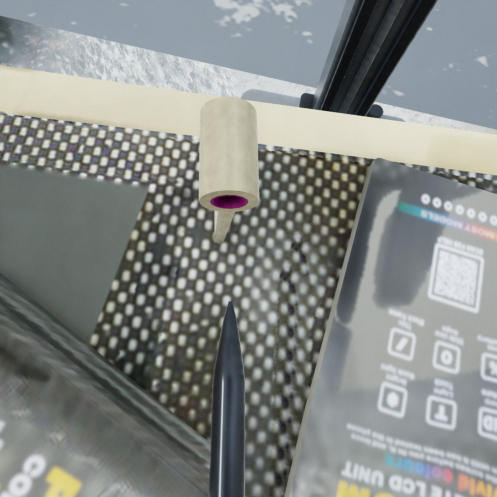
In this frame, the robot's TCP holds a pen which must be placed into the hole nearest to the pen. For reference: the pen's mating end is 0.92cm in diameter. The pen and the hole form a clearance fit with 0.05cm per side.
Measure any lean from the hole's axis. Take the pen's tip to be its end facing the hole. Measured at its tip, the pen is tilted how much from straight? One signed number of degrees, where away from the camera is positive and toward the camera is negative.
+6°
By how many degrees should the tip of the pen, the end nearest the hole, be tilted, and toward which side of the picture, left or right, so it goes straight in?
2° to the left
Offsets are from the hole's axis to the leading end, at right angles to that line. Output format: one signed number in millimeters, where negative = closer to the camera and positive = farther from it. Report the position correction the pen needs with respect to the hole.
-6.3
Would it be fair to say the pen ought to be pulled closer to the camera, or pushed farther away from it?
pulled
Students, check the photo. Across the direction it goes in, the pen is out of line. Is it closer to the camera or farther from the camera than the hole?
Farther
